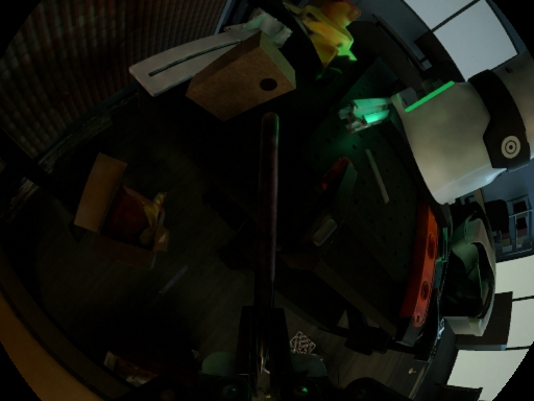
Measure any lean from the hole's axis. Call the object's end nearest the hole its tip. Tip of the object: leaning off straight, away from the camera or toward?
Toward
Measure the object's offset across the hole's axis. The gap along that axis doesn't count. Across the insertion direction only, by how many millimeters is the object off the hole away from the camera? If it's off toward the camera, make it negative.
+3.1 mm
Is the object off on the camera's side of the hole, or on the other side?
the other side
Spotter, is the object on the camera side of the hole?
No
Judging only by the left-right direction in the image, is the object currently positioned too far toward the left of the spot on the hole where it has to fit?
No
